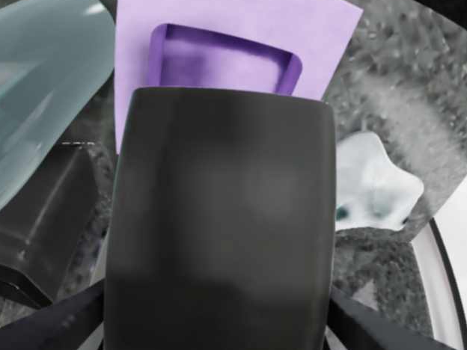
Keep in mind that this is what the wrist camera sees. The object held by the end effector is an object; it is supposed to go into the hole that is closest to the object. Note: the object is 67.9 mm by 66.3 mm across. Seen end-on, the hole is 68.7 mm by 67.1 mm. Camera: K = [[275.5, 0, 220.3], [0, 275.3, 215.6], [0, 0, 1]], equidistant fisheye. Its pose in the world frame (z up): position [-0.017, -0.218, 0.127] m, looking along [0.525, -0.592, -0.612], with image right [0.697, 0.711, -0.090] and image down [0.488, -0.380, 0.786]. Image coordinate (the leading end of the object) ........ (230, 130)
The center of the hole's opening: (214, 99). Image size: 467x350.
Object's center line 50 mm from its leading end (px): (220, 254)
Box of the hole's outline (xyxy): [143, 21, 307, 164]
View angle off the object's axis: 66.4 deg
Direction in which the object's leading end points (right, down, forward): [0.08, -0.99, 0.10]
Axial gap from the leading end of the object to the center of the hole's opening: 25.2 mm
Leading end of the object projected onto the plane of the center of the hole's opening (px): (233, 102)
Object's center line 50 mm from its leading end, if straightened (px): (219, 230)
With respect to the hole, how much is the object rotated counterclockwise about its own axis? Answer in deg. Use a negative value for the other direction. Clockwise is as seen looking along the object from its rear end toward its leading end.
9.9
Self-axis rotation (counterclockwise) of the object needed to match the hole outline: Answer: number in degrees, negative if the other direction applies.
-9.9
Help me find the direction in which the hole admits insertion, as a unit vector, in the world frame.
[0.00, 0.00, -1.00]
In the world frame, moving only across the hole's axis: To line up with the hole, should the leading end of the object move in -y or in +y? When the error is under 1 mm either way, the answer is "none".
-y
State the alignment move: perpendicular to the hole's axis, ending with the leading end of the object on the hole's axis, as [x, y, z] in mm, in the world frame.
[-7.3, -5.8, 0.0]
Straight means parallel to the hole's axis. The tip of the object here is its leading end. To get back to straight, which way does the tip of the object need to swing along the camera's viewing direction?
Away from the camera
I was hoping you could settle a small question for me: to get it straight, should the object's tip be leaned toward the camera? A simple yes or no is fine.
No
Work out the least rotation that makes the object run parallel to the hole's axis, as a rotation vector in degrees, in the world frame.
[-23, -23, 0]
